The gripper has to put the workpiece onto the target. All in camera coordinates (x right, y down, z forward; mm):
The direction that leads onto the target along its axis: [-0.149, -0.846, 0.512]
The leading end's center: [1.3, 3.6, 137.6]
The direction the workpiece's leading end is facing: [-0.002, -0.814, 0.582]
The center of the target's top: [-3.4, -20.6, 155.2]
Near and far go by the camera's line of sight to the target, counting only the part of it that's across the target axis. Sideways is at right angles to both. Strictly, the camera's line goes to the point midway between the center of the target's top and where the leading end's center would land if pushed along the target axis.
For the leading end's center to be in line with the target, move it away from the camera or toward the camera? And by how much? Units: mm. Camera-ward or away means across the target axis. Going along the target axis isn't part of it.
2.5 mm away
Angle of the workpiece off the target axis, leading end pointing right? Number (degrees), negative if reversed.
+8
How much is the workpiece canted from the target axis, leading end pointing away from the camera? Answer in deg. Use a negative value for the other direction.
+5
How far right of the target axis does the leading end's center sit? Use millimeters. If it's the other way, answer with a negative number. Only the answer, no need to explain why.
+0.4
